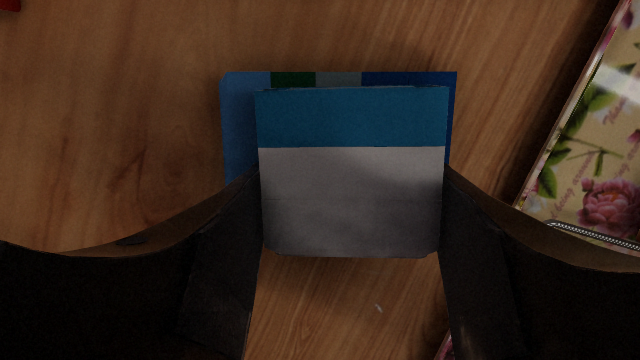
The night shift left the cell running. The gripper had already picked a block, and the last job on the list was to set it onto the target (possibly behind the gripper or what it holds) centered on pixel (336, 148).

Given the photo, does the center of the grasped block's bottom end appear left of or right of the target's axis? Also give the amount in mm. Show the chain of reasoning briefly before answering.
Leading end at [350, 157], target at [336, 148]
Gap along the axis ≈ 2.7 mm
Pushed straight on, it lands at [350, 156]
Its miss has a component of 14.4 px right
Scale that way ≈ 2.29 px/mm
Offset = 14.4 / 2.29 = 6.3 mm
So: 6.3 mm right
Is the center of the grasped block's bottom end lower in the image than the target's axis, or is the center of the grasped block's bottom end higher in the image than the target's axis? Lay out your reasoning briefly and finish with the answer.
Leading end at [350, 157], target at [336, 148]
Gap along the axis ≈ 2.7 mm
Pushed straight on, it lands at [350, 156]
Its miss has a component of 7.8 px down in the image
Scale that way ≈ 2.25 px/mm
Offset = 7.8 / 2.25 = 3.5 mm
So: lower
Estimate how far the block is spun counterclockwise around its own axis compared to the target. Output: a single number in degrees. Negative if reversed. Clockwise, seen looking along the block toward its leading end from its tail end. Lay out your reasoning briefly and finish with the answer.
Across its leading end, its midline runs from [276, 157] to [426, 156]
Matched to the target, that would run from [276, 156] to [425, 158]
So it's rolled about 1° counterclockwise
So: 1
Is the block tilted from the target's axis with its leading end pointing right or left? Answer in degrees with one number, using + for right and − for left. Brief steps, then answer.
Leading end at [350, 157]
30 mm back along its center line: [349, 175]
If it were straight, that would be at [349, 173]
The difference has a component of 0.4 px right
At about 2.85 px/mm, that's 0.4 / 2.85 = 0.1 mm
Its tail end leans asin(0.1 / 30) = 0° that way
So: 0
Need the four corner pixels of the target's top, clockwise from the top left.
[222, 71], [458, 70], [444, 221], [231, 214]
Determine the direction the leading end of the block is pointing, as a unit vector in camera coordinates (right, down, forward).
[0.09, -0.28, 0.96]
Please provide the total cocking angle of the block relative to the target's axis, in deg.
1
